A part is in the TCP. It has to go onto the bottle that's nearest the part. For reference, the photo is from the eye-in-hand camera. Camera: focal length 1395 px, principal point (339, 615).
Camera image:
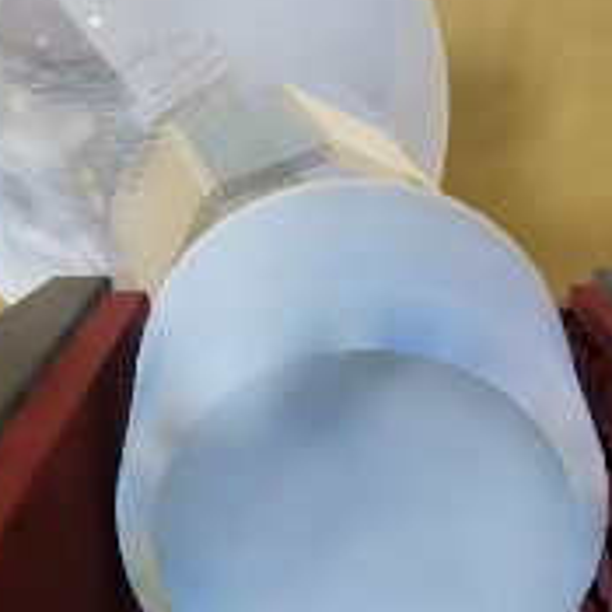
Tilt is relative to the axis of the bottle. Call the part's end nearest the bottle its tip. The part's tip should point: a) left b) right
a
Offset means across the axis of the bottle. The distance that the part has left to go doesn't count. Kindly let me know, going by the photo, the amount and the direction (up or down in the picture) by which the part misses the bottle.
Down, 1.8 mm
